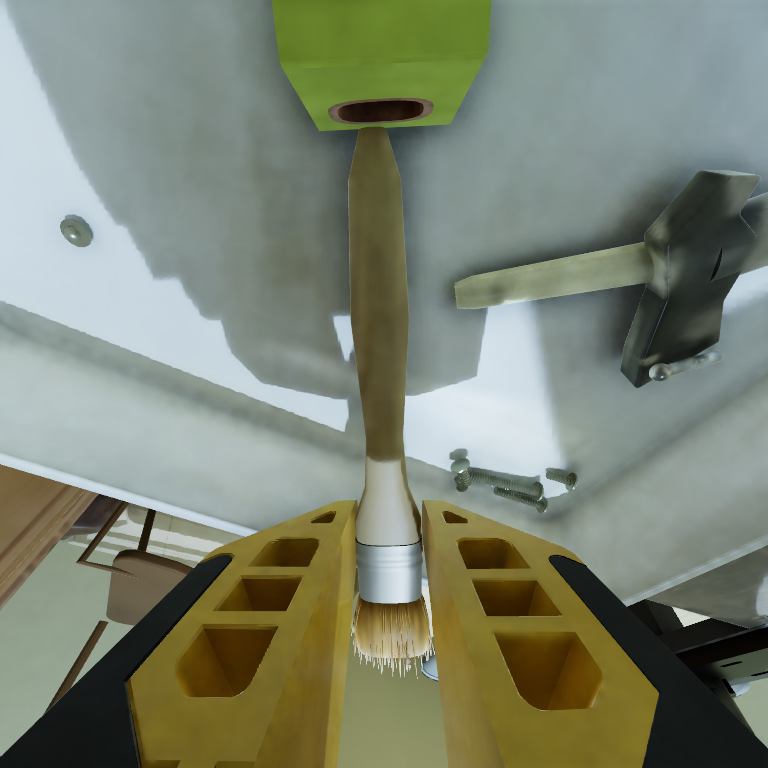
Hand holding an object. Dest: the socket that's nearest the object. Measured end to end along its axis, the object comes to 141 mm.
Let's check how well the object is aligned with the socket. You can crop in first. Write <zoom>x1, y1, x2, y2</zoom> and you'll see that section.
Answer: <zoom>230, 80, 500, 350</zoom>
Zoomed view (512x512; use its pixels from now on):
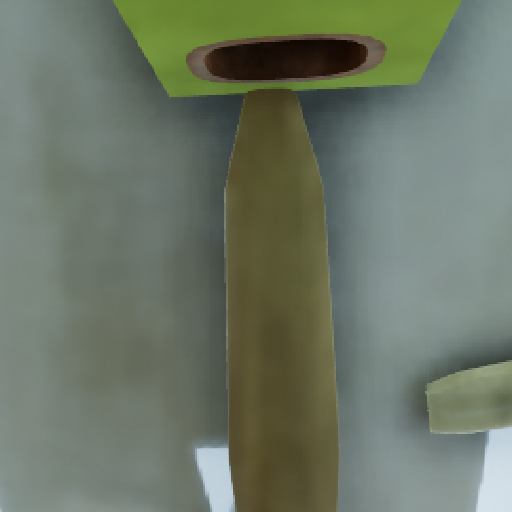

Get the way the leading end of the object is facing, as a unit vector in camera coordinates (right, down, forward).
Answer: [-0.04, -0.95, -0.32]

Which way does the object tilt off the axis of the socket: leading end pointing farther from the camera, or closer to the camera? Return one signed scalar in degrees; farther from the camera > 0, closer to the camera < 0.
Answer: 4.4

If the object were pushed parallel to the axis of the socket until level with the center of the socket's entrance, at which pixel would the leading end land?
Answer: [269, 71]

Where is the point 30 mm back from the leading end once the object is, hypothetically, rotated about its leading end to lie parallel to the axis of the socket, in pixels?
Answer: [284, 416]

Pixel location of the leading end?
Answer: [270, 97]

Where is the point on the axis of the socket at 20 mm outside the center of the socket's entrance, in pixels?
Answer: [294, 301]

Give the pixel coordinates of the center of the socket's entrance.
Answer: [285, 60]

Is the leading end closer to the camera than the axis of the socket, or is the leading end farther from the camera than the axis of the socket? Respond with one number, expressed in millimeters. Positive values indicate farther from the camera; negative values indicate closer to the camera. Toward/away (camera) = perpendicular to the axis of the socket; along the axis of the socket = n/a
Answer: 2.5

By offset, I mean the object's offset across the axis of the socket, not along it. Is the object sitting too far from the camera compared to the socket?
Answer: Yes

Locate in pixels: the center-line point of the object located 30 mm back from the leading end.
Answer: [283, 418]
